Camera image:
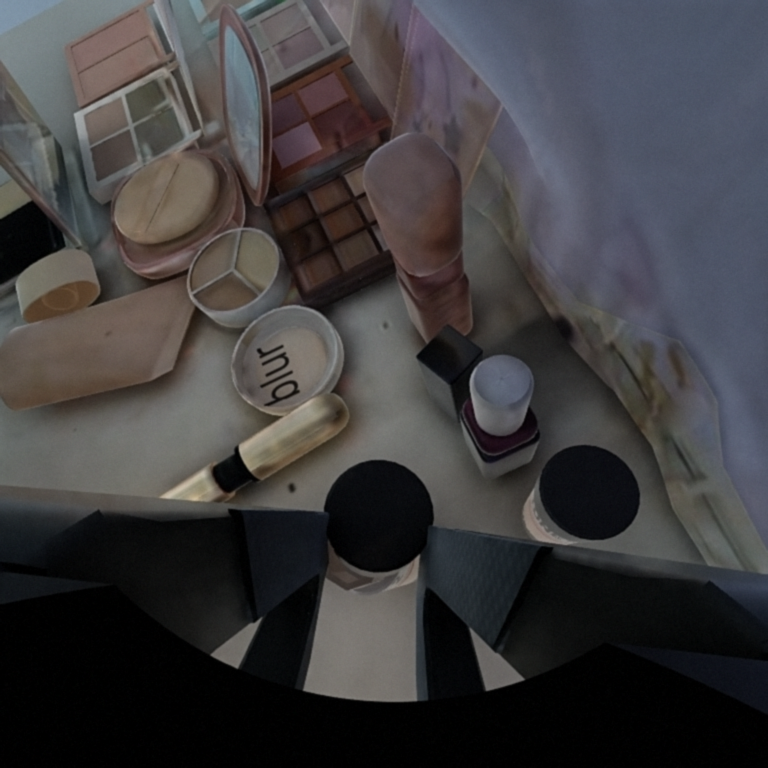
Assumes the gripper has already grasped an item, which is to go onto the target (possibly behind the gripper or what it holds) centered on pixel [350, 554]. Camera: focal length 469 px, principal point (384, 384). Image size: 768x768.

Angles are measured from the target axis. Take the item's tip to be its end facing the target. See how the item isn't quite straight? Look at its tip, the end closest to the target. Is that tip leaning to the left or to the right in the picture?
Left

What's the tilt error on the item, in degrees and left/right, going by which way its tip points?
15° left

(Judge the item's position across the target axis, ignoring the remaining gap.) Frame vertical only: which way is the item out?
Toward the top

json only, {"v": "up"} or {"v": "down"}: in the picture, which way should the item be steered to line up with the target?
{"v": "down"}

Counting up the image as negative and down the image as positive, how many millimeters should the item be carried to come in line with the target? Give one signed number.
+5 mm

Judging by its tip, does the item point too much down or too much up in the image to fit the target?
down

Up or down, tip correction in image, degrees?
Up 5°

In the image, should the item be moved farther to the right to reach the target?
No
